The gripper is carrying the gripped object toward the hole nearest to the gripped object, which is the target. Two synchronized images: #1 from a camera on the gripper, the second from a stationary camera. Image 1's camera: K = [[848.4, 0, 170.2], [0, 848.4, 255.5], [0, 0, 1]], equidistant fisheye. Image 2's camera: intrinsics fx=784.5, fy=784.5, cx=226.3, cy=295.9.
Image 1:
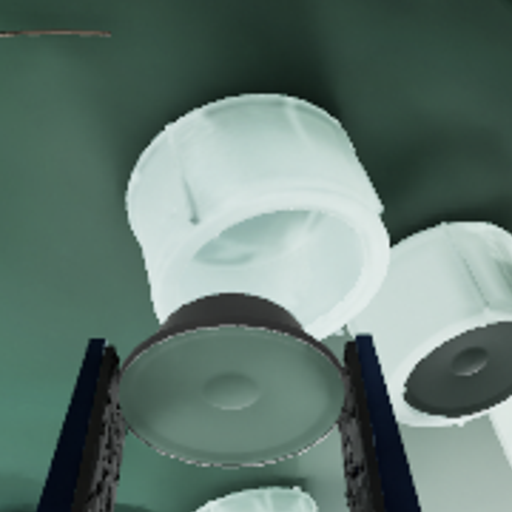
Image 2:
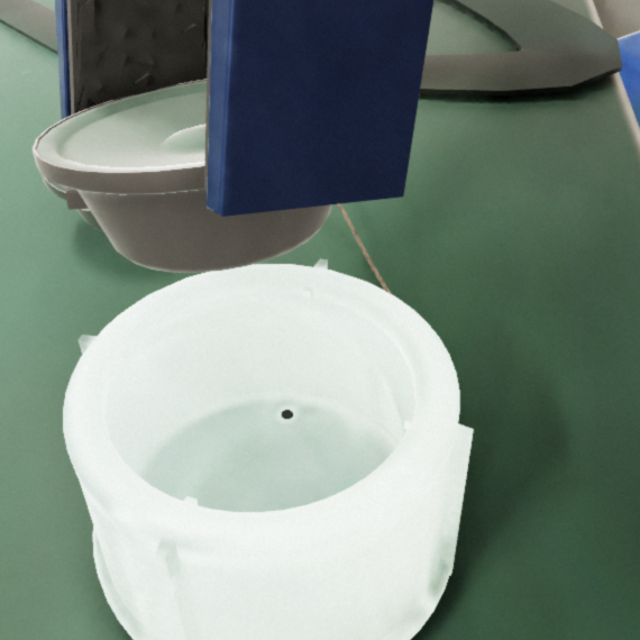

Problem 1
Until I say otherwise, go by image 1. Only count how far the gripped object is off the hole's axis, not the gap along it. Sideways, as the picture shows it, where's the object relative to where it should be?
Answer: Too far left
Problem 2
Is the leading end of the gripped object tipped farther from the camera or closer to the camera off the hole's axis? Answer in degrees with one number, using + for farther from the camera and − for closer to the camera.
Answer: 6
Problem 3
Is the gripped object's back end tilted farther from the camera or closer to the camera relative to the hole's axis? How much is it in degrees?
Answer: closer, 6 degrees
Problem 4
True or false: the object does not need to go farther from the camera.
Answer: False
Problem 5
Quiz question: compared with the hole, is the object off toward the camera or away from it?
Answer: Toward it
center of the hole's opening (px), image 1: [274, 283]
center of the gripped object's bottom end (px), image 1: [231, 337]
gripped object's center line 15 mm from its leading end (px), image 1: [231, 387]
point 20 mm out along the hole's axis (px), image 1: [294, 343]
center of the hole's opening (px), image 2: [256, 378]
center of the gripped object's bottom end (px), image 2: [222, 233]
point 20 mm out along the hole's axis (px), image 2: [246, 280]
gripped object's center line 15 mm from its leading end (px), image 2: [208, 143]
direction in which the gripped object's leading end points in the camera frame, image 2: [0.14, 0.88, 0.45]
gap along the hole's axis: 18.0 mm
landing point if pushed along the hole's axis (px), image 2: [232, 318]
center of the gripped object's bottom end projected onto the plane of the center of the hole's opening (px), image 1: [216, 282]
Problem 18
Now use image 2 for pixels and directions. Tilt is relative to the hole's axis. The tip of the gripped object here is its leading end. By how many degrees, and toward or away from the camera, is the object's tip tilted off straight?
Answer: 12 degrees, toward the camera.
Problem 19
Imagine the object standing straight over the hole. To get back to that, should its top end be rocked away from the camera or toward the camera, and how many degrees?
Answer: Toward the camera, 12 degrees.
